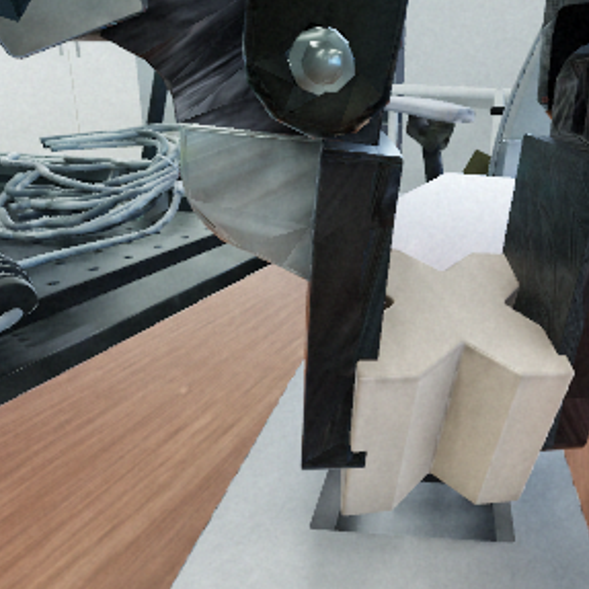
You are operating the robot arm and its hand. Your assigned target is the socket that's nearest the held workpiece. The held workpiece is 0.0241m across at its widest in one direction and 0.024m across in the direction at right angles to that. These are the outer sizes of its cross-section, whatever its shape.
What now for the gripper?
Swing the held workpiece's tail end 7 degrees to the left and 15 degrees further from the camera, pivoting on its leading end. Roll it 14 degrees clockwise, as seen from its tail end. Then push it straight in.
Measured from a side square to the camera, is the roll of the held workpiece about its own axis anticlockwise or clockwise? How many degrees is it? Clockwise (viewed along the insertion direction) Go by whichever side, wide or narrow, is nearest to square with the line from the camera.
Anticlockwise, 20 degrees
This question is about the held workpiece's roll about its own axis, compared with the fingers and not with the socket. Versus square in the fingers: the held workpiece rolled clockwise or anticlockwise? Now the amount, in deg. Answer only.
Clockwise, 1 degree
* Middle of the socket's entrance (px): [418, 464]
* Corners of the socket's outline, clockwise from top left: [349, 406], [498, 417], [516, 545], [307, 528]
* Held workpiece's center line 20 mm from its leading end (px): [444, 331]
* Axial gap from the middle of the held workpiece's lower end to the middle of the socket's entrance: 5.4 mm
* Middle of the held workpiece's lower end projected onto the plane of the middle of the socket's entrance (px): [419, 462]
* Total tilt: 17 degrees
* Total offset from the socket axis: 0.4 mm
